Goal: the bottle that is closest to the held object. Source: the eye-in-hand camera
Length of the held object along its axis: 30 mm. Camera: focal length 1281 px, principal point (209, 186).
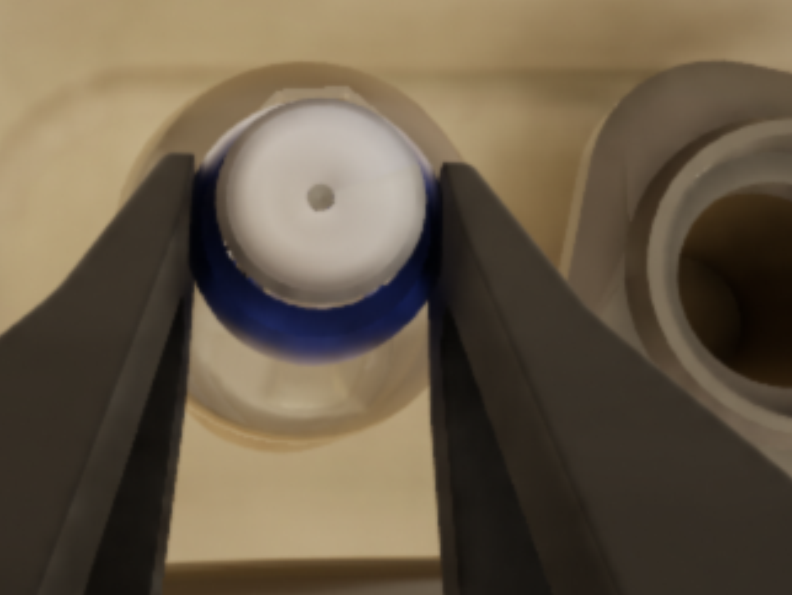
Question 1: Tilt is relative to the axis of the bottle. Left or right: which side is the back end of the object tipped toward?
Left

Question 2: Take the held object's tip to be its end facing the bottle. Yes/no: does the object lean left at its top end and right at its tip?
yes

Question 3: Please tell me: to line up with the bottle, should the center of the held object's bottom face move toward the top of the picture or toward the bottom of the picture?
Up

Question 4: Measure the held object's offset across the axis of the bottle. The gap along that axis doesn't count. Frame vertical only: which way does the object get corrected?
Toward the top

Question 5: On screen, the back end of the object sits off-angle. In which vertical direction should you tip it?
Up

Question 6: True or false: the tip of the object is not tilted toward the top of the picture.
False

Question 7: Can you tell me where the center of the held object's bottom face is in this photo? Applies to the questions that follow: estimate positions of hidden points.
(311, 245)

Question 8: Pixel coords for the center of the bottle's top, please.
(318, 170)

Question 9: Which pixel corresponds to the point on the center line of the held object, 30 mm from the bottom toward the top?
(320, 197)

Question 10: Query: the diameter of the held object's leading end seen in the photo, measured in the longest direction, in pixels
241 px

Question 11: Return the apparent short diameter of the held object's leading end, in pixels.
236 px

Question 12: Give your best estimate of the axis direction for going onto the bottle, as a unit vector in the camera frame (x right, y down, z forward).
[0.03, 0.21, 0.98]

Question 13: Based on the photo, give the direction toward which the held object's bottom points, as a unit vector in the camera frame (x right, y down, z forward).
[0.05, 0.18, 0.98]

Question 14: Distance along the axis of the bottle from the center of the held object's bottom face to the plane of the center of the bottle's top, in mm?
Can't tell exactly when looking along the axis: roughly 0 to 9 mm. A look from the side would settle it.

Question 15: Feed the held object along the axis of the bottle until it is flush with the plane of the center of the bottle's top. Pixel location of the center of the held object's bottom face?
(309, 251)

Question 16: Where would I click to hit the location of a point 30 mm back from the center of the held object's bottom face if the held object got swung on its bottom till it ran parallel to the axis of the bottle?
(329, 187)
